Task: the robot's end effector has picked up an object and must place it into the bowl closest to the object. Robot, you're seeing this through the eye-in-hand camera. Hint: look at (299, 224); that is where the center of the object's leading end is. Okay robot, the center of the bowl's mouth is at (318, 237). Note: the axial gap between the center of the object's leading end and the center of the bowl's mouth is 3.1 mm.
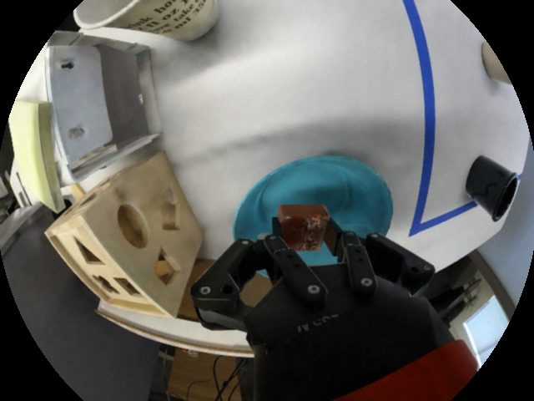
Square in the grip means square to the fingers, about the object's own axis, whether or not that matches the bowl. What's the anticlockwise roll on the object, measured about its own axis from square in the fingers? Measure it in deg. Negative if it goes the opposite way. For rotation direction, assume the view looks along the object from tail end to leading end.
-1

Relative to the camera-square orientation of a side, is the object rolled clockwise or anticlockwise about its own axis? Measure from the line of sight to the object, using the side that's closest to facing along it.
clockwise

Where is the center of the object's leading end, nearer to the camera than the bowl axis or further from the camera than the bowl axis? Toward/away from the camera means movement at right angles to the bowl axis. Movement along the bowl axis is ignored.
nearer

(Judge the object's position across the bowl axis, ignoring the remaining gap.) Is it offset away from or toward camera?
Toward
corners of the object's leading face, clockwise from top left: (276, 203), (325, 203), (317, 241), (275, 242)
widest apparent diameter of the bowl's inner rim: 159 px
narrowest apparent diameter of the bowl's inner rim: 119 px
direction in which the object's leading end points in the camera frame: [-0.01, -0.51, 0.86]
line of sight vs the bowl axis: 45 degrees
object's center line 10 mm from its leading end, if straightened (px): (300, 231)
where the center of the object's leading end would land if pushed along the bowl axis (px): (298, 222)
